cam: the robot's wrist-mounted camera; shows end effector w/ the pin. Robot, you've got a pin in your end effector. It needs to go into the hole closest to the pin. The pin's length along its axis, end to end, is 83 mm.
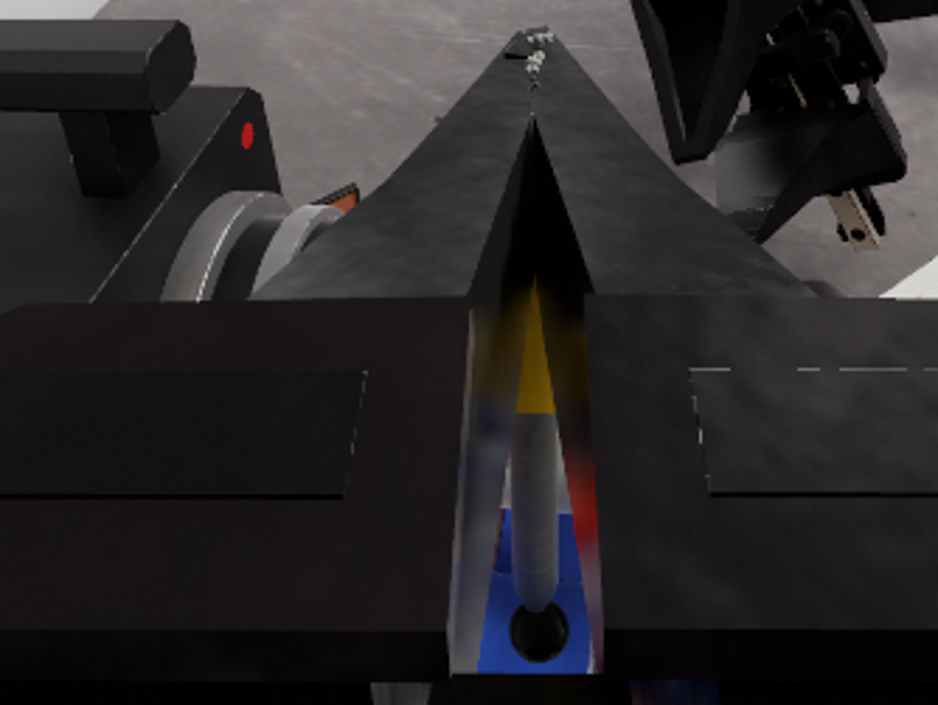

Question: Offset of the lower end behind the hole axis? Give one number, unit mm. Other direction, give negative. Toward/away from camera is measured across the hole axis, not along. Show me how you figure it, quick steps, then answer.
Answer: Lower end at [535, 599], hole at [539, 629]
Gap along the axis ≈ 1.2 mm
Pushed straight in, it lands at [536, 604]
Its miss has a component of 25.1 px away from the viewer
Scale that way ≈ 6.75 px/mm
Offset = 25.1 / 6.75 = 3.7 mm
Answer: 3.7
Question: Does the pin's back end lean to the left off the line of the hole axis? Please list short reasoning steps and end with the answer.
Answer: Lower end at [535, 599]
50 mm back along its center line: [532, 374]
If it were straight, that would be at [511, 364]
The difference has a component of 19.6 px to the right
At about 7.25 px/mm, that's 19.6 / 7.25 = 2.7 mm
Its back end leans asin(2.7 / 50) = 3° that way, so its lower end points to the left
Answer: no
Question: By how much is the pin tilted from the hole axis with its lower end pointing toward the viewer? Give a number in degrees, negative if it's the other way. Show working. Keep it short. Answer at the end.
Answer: If it were straight, the pin would be seen about 32° from end-on
It's seen about 30° from end-on
Its back end leans 32 - 30 = 2° toward the viewer, so its lower end points away from the viewer
Answer: -2
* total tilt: 4°
